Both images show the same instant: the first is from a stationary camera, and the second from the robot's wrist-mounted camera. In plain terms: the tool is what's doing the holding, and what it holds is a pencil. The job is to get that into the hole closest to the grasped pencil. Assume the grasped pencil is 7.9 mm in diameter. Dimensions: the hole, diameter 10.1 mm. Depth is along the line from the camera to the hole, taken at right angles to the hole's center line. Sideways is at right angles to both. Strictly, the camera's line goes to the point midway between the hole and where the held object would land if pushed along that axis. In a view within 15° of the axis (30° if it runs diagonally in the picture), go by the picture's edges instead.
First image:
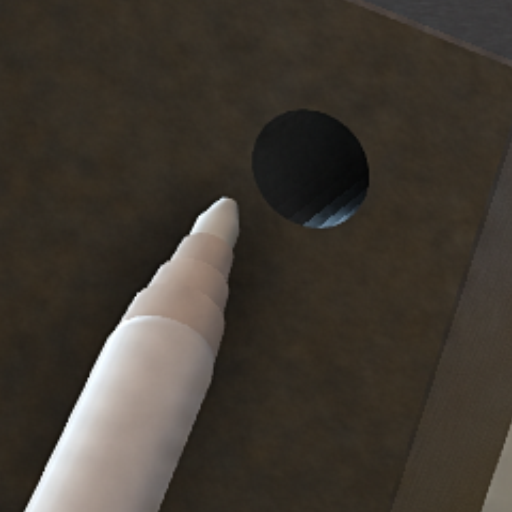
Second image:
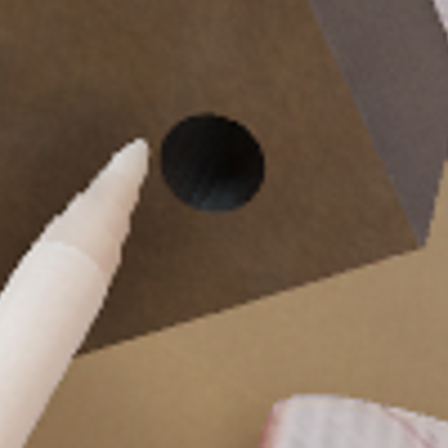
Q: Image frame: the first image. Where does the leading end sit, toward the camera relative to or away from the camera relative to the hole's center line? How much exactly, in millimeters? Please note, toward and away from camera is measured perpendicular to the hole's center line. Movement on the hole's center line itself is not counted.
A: away, 6.3 mm
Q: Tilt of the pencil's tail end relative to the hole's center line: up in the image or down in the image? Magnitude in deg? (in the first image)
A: down, 21°
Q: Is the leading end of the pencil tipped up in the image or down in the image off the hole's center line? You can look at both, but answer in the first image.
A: up
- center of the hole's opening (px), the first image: x=310, y=169
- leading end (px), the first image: x=228, y=202
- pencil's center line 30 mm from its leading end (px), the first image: x=102, y=488
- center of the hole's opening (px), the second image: x=211, y=163
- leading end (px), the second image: x=142, y=144
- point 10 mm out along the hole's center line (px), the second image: x=188, y=208
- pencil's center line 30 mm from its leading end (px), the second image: x=3, y=383
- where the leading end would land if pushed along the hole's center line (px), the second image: x=149, y=134
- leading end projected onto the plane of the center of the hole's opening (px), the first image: x=243, y=192
